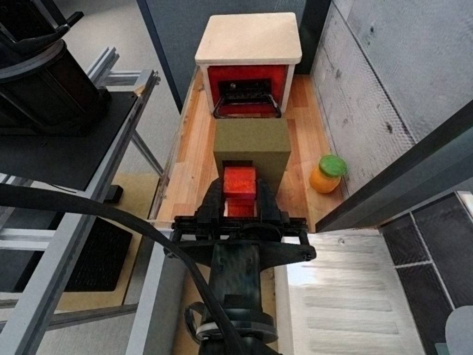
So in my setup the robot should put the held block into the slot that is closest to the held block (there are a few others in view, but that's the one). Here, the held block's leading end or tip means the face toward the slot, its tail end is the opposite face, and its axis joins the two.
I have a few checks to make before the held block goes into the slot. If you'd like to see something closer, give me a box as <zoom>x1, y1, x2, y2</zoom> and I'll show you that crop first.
<zoom>190, 140, 290, 240</zoom>
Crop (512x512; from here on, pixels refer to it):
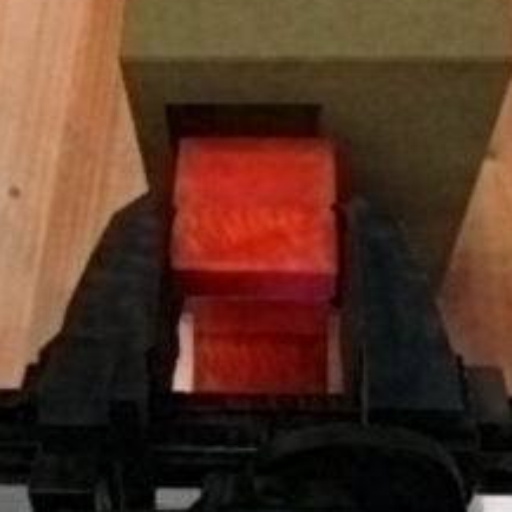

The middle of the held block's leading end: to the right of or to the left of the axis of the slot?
right

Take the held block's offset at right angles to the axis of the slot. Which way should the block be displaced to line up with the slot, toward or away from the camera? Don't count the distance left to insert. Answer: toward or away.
toward

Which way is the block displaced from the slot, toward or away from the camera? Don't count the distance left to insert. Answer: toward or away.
away

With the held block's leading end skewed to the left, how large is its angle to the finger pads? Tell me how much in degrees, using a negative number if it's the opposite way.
0

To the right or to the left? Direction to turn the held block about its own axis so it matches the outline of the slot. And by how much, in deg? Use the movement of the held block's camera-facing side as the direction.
0°

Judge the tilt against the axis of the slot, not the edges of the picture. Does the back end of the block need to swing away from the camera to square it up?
Yes
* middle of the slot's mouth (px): (248, 190)
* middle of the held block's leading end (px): (260, 231)
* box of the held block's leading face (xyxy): [180, 134, 334, 307]
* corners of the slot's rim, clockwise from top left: (163, 103), (323, 103), (313, 257), (190, 255)
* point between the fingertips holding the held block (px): (260, 243)
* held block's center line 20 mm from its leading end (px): (257, 314)
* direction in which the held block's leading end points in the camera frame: [0.04, -0.79, 0.62]
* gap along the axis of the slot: 0.82 cm
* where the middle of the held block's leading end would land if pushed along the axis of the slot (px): (261, 197)
